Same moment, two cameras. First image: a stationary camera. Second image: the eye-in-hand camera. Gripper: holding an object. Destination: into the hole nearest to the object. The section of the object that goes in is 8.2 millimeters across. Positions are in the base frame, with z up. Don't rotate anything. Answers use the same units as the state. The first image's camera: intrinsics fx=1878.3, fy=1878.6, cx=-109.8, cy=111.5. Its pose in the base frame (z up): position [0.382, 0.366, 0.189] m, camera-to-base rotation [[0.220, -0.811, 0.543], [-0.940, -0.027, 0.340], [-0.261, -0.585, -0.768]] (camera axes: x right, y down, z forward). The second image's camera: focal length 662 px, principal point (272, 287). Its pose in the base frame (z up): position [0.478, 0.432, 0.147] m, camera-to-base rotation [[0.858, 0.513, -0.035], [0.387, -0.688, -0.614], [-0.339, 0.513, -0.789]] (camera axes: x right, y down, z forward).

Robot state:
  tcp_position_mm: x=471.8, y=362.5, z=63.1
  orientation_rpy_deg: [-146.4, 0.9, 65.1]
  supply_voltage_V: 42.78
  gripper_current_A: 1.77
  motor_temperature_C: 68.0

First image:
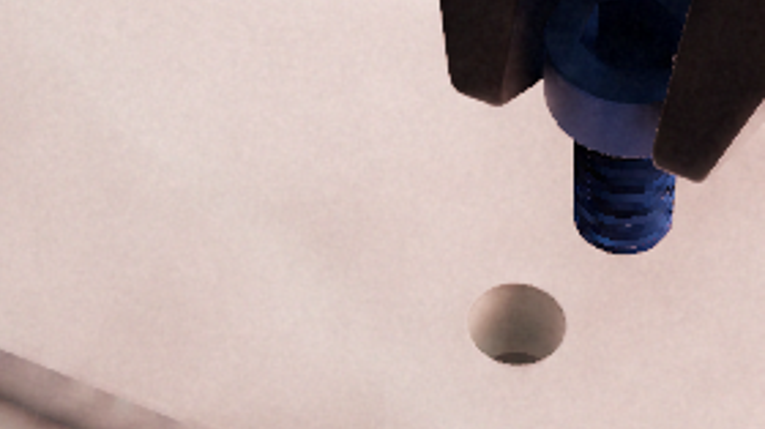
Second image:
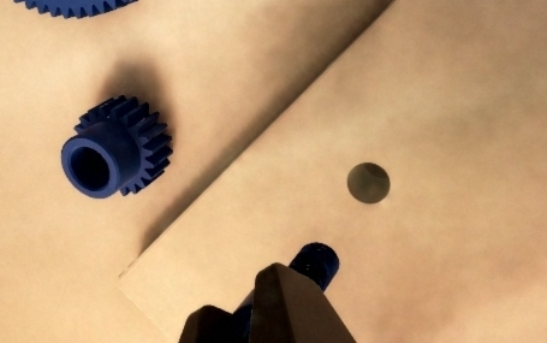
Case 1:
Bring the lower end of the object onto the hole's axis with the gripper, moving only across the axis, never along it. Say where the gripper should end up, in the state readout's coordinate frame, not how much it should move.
x=472.4, y=371.5, z=63.1

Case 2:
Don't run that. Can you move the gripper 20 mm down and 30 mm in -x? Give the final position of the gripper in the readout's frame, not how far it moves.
x=441.8, y=362.5, z=43.1
